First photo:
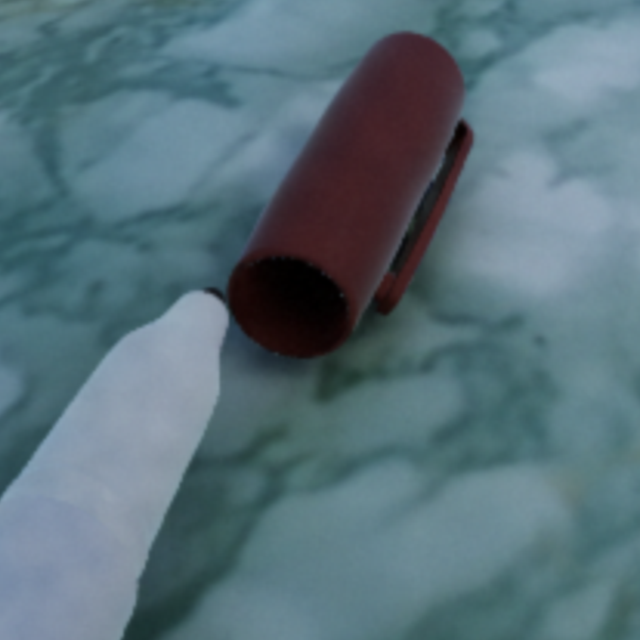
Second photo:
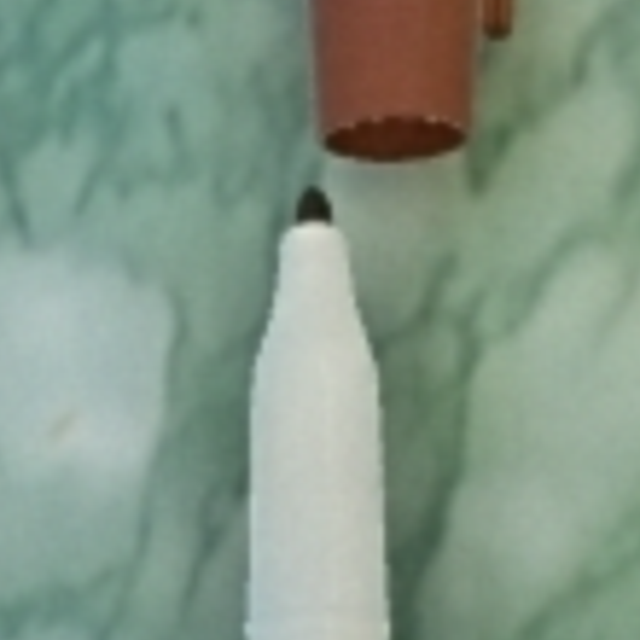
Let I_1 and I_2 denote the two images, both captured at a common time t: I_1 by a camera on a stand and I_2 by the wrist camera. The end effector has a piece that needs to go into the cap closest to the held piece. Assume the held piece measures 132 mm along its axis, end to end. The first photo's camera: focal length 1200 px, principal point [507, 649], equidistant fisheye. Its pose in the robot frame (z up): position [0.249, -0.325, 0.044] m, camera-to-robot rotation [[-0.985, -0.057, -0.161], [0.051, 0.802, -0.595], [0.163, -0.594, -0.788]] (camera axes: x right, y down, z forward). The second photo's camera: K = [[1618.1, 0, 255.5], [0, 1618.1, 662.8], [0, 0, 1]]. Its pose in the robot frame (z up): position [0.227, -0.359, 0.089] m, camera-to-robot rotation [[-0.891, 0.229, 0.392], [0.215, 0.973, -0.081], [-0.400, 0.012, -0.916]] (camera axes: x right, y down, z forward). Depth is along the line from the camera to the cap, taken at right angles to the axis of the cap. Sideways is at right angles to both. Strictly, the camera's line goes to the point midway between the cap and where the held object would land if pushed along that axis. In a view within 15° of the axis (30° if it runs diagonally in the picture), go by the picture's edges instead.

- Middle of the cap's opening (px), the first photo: [289, 307]
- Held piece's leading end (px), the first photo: [215, 294]
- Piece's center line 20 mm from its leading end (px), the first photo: [127, 438]
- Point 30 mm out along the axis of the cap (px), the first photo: [146, 597]
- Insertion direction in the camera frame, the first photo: [0.17, -0.78, 0.61]
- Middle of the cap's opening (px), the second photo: [395, 140]
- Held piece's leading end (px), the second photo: [313, 187]
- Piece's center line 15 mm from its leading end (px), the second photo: [315, 405]
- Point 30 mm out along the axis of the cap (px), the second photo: [400, 592]
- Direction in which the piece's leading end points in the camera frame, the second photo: [0.00, -0.99, 0.16]
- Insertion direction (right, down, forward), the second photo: [-0.01, -1.00, -0.02]
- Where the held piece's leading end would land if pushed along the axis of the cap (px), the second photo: [312, 140]
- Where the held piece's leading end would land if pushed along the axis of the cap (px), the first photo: [229, 271]
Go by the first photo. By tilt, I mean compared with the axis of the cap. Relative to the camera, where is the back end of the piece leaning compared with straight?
Toward the camera
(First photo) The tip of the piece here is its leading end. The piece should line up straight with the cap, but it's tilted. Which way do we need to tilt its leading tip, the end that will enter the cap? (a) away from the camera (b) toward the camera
b
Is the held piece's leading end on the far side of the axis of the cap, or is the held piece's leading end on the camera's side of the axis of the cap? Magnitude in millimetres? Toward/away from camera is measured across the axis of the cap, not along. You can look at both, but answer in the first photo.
0.3 mm to the camera's side
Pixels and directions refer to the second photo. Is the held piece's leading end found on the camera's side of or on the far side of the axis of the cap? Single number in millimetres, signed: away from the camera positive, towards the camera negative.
-0.5
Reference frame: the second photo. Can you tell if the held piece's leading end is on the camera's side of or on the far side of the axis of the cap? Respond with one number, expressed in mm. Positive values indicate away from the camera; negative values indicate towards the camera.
-0.5
